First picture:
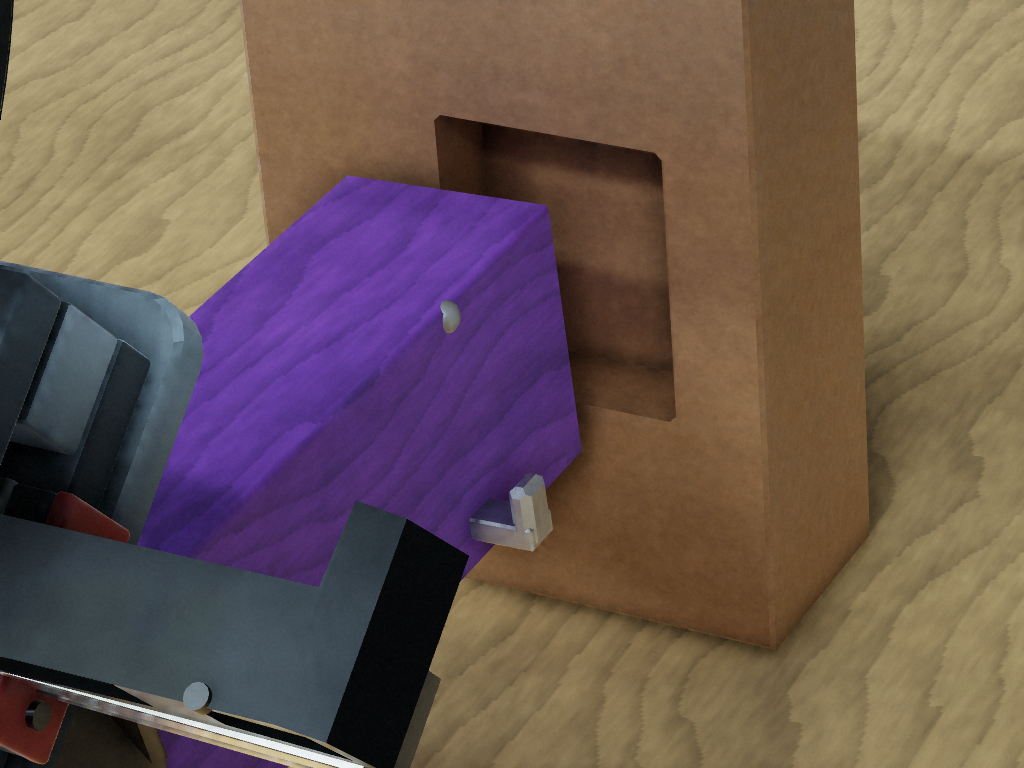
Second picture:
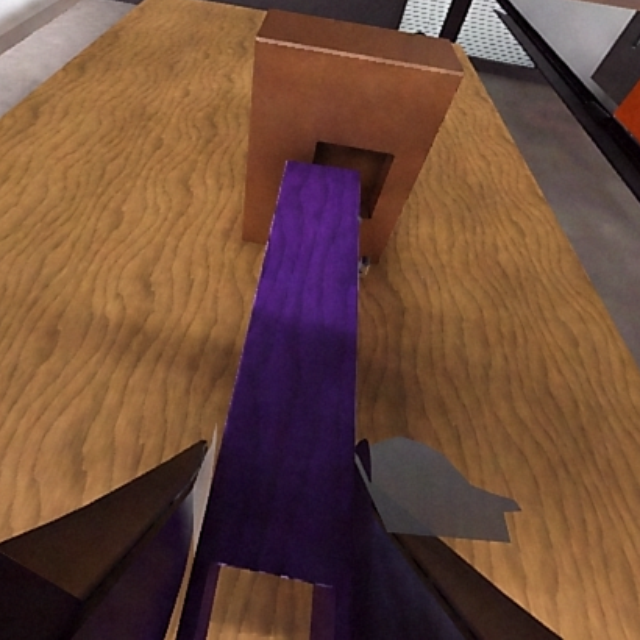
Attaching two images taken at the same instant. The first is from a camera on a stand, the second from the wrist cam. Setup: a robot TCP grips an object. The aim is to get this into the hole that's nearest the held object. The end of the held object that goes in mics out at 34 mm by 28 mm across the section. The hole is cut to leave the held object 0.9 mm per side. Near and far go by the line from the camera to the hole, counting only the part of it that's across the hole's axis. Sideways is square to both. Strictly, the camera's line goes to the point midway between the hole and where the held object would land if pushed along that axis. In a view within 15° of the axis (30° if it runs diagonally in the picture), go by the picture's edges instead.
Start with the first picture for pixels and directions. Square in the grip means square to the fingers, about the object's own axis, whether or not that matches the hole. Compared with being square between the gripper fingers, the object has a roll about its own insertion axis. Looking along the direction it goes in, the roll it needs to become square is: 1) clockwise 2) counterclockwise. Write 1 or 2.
1
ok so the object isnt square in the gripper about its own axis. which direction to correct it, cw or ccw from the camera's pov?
cw
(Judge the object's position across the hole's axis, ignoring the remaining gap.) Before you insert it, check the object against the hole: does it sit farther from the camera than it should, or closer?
Farther
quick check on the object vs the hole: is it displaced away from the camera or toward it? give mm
away from the camera, 10.9 mm
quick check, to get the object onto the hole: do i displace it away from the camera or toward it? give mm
toward the camera, 10.9 mm
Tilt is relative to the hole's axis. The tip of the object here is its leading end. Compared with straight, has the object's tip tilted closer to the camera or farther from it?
Closer to the camera.
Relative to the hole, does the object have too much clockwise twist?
No.
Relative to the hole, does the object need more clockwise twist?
Yes.
